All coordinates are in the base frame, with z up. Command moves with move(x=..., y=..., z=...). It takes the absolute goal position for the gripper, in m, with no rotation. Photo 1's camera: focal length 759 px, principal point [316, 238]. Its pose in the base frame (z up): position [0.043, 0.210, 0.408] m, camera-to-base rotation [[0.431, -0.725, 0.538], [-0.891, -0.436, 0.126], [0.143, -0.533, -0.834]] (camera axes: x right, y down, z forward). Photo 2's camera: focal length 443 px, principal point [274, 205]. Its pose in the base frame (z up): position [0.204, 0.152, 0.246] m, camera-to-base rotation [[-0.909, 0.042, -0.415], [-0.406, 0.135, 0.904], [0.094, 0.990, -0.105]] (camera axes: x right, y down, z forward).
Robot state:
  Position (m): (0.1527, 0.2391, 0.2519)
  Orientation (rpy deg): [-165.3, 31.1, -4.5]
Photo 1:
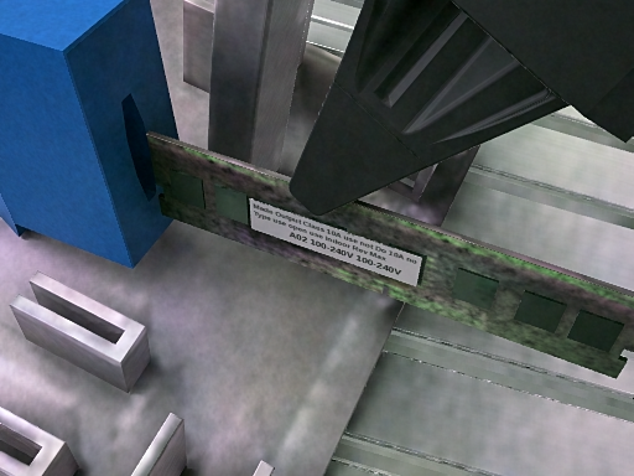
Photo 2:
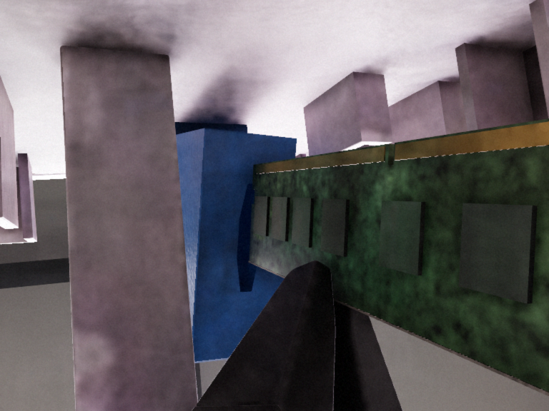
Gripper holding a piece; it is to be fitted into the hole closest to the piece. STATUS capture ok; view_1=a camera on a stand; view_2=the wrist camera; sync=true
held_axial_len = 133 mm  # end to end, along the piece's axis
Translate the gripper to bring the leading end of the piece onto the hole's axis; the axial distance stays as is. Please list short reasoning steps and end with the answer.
Now at (0.1527, 0.2391, 0.2519)
Move by (0.0002, 0.0019, 0.0083)
x: 0.1527 + 0.0002 = 0.1529
y: 0.2391 + 0.0019 = 0.2410
z: 0.2519 + 0.0083 = 0.2602
Answer: move(x=0.1529, y=0.2410, z=0.2602)
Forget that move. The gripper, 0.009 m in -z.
move(x=0.1527, y=0.2391, z=0.2429)
